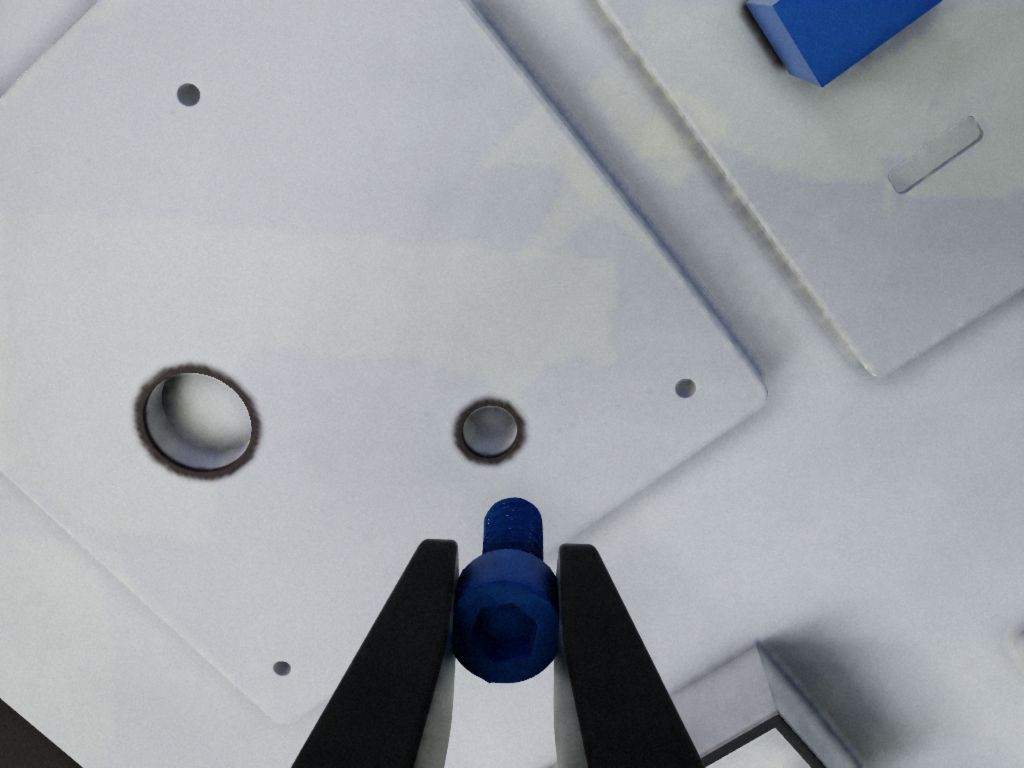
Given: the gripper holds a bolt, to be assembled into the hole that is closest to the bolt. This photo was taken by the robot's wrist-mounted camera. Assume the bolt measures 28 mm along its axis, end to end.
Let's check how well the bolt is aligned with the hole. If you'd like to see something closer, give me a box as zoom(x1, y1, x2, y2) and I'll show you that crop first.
zoom(280, 260, 720, 700)
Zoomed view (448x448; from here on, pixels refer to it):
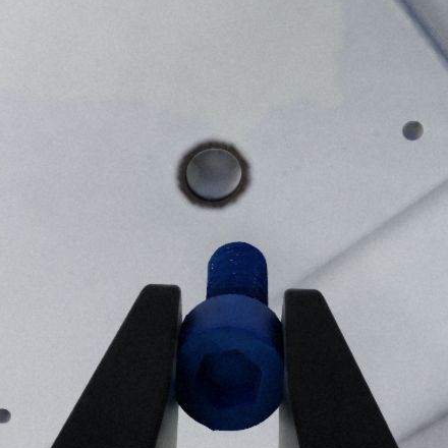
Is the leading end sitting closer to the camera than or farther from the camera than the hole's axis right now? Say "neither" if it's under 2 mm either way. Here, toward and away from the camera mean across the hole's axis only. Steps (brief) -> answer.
Leading end at [237, 267], hole at [213, 175]
Gap along the axis ≈ 33.4 mm
Pushed straight in, it lands at [245, 163]
Its miss has a component of 15.3 px closer to the camera
Scale that way ≈ 5.6 px/mm
Offset = 15.3 / 5.6 = 2.7 mm
Answer: Closer
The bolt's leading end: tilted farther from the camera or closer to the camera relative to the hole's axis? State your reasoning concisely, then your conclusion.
If it were straight, the bolt would be seen about 30° from end-on
It's seen about 25° from end-on
Its rear end leans 30 - 25 = 5° closer to the camera, so its leading end points farther from the camera
Answer: Farther
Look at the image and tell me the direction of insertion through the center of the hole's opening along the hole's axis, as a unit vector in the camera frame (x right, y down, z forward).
[0.04, -0.37, 0.93]
